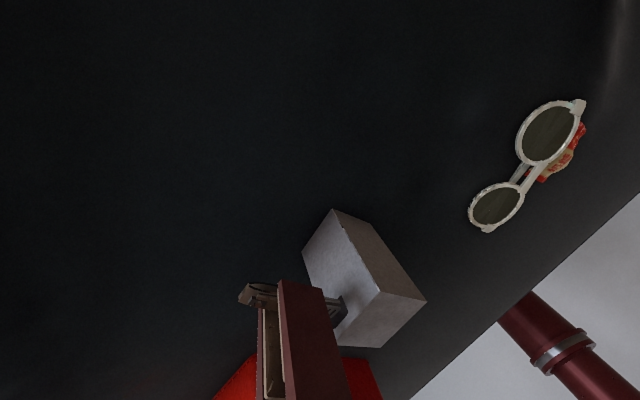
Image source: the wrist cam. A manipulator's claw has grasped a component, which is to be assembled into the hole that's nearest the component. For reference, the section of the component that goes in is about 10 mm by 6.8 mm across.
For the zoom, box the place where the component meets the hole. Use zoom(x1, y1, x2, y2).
zoom(280, 260, 380, 360)
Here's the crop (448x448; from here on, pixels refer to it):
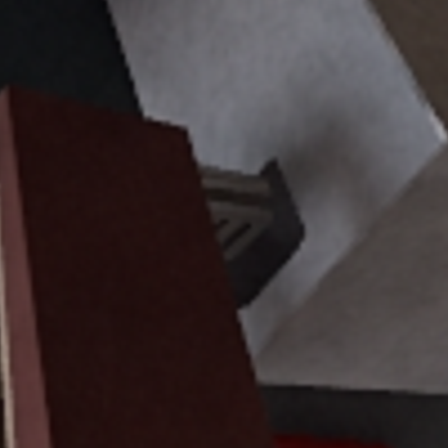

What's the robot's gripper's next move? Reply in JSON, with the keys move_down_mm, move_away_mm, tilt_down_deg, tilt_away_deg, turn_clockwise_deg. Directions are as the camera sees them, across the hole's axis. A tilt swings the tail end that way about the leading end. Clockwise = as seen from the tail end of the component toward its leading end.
{"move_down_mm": 1.6, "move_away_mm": 1.6, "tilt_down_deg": 0, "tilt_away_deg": 0, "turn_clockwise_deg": -6}

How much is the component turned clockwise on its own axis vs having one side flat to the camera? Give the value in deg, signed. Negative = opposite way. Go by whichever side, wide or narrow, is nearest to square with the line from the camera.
-35.8

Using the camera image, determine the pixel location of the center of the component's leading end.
[251, 219]

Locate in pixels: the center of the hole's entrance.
[257, 233]

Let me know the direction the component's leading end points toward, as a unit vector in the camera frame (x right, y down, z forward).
[0.80, 0.33, 0.50]

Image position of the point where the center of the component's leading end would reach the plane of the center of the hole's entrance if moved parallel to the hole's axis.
[266, 221]

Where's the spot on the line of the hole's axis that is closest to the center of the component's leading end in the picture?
[242, 231]
